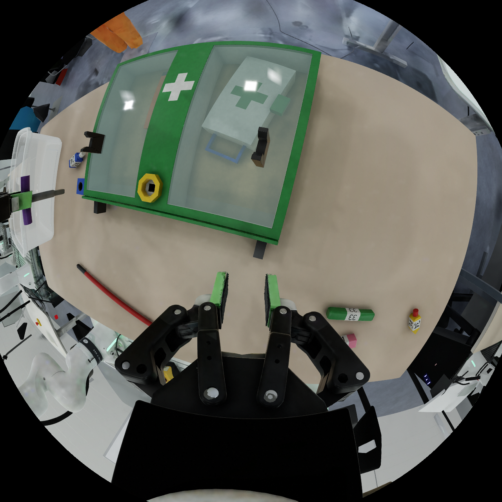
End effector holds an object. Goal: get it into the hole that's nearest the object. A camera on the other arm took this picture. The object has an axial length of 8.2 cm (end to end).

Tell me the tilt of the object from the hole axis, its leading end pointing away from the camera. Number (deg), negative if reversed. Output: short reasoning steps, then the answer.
If it were straight, the object would be seen about 64° from end-on
It's seen about 65° from end-on
Its back end leans 65 - 64 = 1° further from the camera, so its leading end points nearer to the camera
=> -1

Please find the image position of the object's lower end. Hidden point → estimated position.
[64, 191]

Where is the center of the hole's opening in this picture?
[80, 186]

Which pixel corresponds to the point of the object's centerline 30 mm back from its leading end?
[49, 194]

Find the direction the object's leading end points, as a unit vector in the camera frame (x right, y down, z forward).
[0.16, -0.35, 0.92]

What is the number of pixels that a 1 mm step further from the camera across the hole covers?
0.3

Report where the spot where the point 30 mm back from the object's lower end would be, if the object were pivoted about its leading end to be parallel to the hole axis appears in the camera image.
[49, 192]
